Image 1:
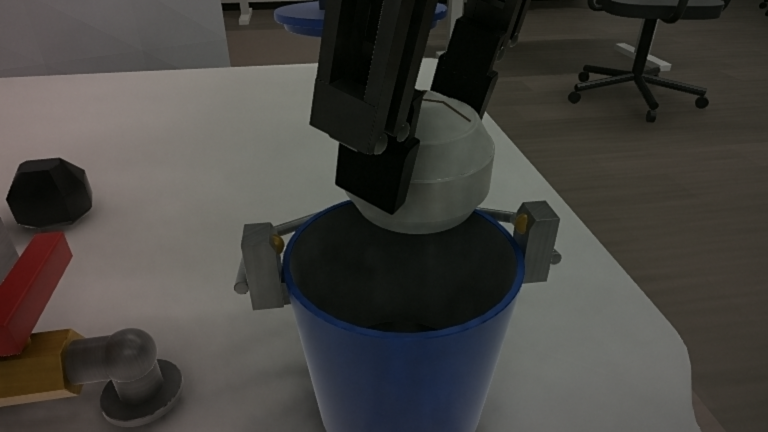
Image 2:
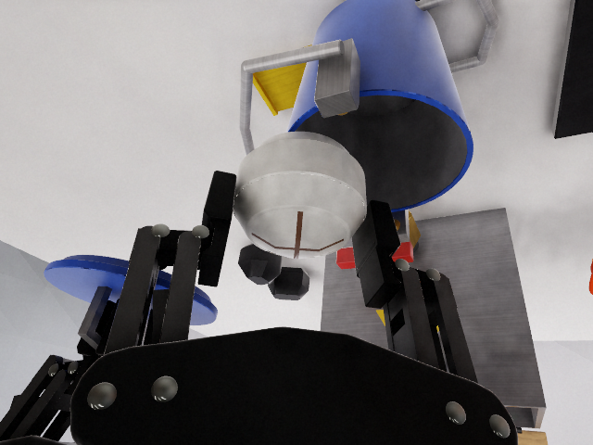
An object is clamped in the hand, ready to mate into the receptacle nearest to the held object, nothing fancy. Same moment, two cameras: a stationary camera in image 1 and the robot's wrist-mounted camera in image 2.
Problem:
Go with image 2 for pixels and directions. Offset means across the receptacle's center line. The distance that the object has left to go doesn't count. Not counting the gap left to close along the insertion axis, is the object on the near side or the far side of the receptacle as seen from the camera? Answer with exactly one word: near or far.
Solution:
far
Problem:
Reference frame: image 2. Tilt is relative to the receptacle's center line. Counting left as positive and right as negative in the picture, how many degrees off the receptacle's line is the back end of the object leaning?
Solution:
-3.2°
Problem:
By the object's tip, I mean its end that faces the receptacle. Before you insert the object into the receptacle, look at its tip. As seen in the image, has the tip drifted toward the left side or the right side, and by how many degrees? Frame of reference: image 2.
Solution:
The left side, 3.2 degrees
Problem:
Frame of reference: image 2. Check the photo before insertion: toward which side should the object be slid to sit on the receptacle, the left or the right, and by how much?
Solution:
The right, 25.5 mm
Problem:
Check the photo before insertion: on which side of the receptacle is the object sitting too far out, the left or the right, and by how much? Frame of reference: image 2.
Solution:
The left, 25.5 mm
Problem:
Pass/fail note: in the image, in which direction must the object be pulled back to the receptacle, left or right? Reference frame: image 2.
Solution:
Right
